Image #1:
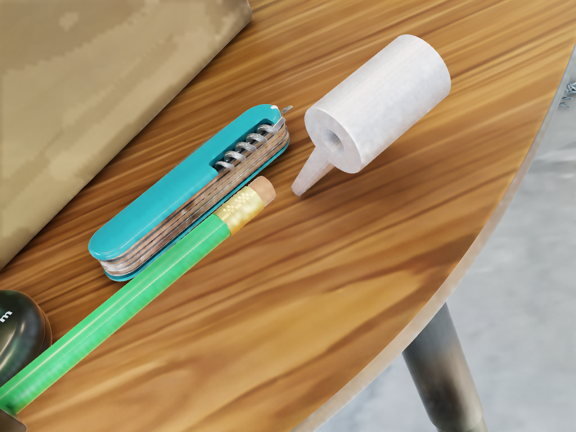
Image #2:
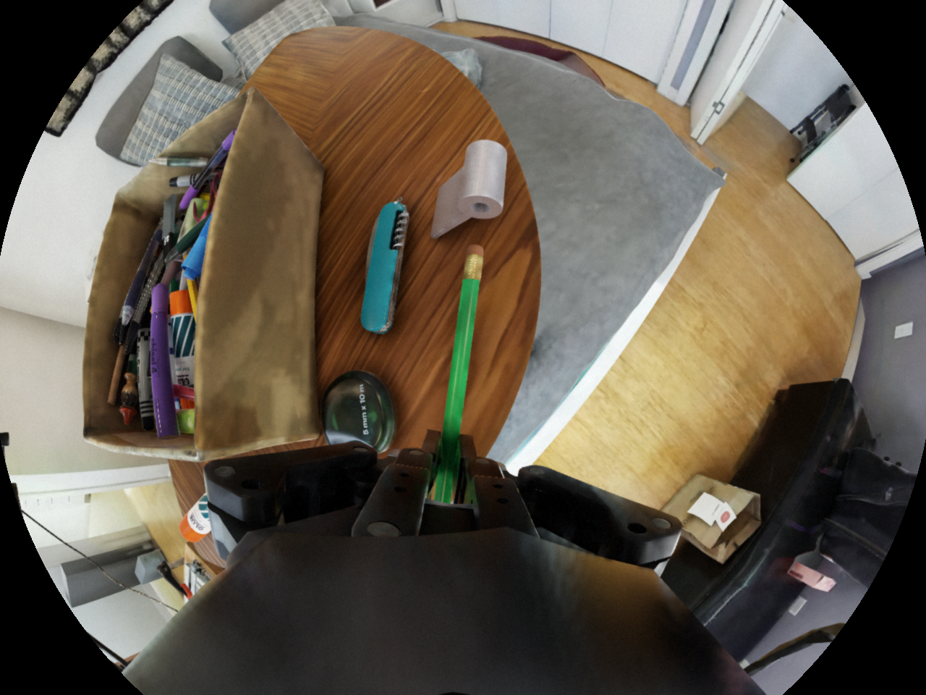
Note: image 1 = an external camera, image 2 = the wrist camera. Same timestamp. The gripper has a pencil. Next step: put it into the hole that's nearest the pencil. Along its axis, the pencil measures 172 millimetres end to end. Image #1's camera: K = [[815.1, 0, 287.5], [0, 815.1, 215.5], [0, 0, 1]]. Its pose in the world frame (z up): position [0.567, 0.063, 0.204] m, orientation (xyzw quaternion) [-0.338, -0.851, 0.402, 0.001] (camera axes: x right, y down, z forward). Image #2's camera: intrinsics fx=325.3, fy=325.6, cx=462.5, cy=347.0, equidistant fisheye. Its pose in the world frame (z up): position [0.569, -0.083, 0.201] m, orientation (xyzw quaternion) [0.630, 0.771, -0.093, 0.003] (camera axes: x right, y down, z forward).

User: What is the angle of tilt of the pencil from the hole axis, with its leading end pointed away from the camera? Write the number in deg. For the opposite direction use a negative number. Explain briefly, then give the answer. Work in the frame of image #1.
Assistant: If it were straight, the pencil would be seen about 70° from end-on
It's seen about 71° from end-on
Its rear end leans 71 - 70 = 1° further from the camera, so its leading end points nearer to the camera
Final answer: -1
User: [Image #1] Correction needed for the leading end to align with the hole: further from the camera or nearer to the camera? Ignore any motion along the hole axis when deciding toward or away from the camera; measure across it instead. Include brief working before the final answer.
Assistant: Image #1: leading end at (269, 185), hole at (332, 141)
Image #2: leading end at (475, 246), hole at (480, 207)
Let g be the gap along the axis, d the offset away from image #1's camera, and s the offset downward in image #1
s ≈ -2.0 mm
In image #1 it looks 22.7 mm out along the axis: 0.91 g + 0.42 d = 22.7
In image #2 it looks 0.3 mm across the axis (right is positive): -0.62 d + 0.78 s = 0.3
Solving: g = 26.3 mm, d = -3.0 mm
Final answer: Further
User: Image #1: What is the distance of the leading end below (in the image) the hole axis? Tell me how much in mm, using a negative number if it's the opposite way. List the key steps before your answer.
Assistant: Leading end at (269, 185), hole at (332, 141)
Gap along the axis ≈ 26.5 mm
Pushed straight in, it lands at (331, 133)
Its miss has a component of 6.5 px toward the top of the picture
Scale that way ≈ 3.21 px/mm
Offset = 6.5 / 3.21 = 2.0 mm
Final answer: -2.0
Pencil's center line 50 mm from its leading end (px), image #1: (139, 293)
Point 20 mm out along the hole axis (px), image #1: (286, 179)
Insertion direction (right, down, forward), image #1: [0.72, -0.61, 0.33]
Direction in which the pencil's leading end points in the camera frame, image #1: [0.72, -0.62, 0.32]
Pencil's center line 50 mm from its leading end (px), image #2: (463, 341)
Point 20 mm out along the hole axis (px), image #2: (476, 238)
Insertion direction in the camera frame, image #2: [0.12, -0.98, 0.12]
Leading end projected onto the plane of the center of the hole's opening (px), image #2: (481, 204)
